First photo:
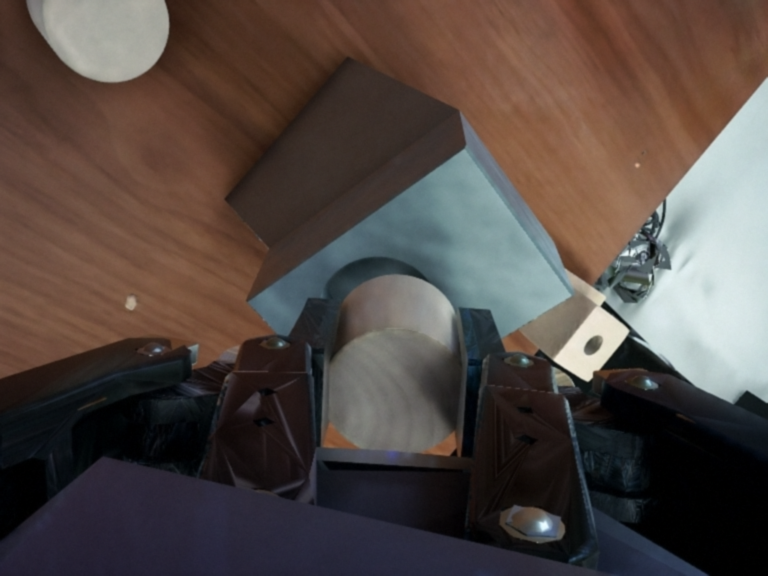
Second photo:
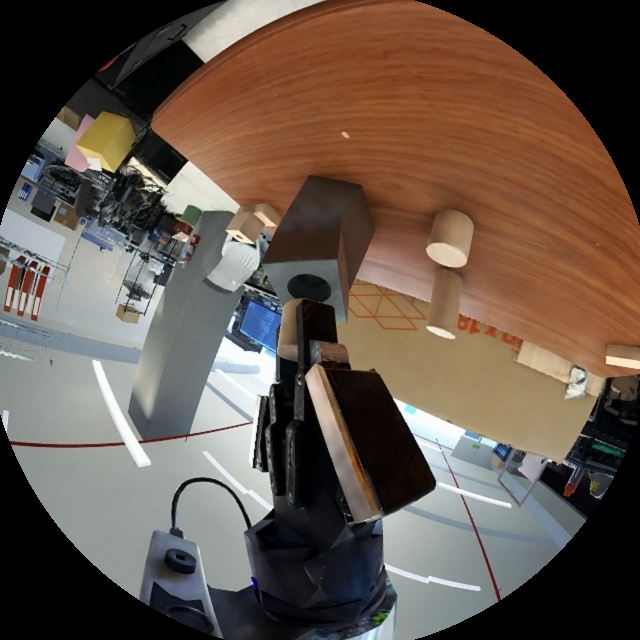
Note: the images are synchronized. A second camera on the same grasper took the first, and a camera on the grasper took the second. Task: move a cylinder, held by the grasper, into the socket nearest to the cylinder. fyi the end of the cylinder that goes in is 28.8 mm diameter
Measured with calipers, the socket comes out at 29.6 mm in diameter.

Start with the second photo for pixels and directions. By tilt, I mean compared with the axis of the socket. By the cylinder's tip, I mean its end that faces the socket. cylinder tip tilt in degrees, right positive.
-5

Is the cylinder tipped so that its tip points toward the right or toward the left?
Its tip points toward the left.

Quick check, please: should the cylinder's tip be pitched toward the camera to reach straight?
No

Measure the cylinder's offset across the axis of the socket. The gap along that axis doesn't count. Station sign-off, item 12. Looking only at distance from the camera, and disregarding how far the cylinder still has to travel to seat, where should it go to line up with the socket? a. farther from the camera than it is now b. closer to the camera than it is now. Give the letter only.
b

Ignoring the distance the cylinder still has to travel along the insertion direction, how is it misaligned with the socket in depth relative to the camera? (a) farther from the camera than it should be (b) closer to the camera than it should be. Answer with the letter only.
a

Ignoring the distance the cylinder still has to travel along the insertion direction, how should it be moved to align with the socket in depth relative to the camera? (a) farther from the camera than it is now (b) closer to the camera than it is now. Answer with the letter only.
b
